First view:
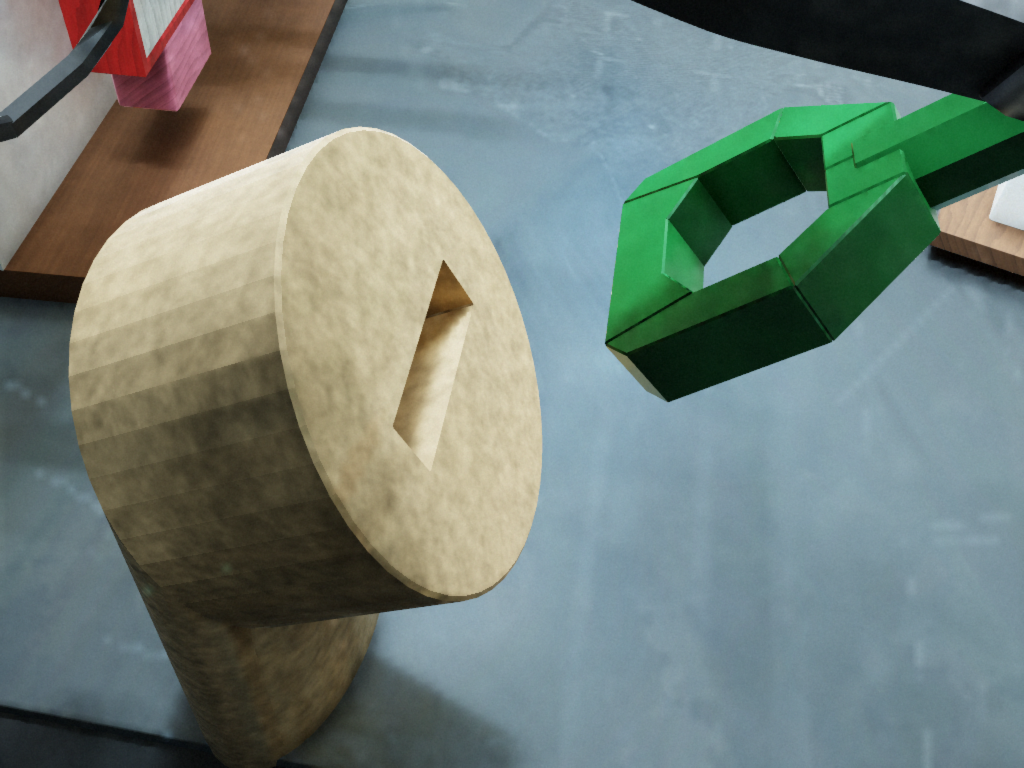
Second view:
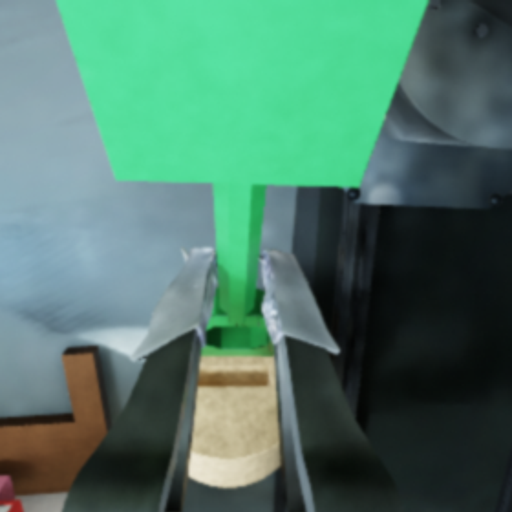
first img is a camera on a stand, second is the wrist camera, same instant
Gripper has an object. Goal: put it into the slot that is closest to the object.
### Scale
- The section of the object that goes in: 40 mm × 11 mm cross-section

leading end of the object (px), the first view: [633, 292]
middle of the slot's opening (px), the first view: [437, 359]
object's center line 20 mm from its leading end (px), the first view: [753, 239]
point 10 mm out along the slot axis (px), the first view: [487, 346]
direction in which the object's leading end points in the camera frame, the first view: [-0.78, 0.33, 0.54]
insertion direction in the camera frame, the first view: [-0.88, 0.21, 0.42]
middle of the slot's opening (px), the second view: [230, 375]
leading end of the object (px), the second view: [236, 344]
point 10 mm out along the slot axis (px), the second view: [230, 366]
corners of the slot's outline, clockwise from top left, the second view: [190, 365], [269, 365], [270, 386], [188, 387]
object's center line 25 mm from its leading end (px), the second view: [236, 321]
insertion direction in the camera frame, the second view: [-0.06, 0.67, 0.74]
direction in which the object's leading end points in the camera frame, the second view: [-0.07, 0.51, 0.86]
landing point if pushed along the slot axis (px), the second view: [235, 385]
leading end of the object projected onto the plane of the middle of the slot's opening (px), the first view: [418, 350]
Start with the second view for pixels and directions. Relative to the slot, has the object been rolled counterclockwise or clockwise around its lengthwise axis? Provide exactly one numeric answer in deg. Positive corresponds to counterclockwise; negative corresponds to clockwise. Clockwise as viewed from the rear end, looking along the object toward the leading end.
0
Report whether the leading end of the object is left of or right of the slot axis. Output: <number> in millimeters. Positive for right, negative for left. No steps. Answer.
2.8
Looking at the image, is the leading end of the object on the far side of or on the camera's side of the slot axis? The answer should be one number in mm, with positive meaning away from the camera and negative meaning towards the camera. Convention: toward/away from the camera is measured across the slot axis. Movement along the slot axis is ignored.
-5.2
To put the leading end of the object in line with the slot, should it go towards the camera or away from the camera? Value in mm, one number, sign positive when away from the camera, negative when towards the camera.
5.2
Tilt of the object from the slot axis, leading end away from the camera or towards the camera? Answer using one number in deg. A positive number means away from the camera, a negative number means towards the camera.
11
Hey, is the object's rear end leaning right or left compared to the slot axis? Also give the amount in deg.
0°
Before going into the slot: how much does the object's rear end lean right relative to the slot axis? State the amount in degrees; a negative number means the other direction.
0
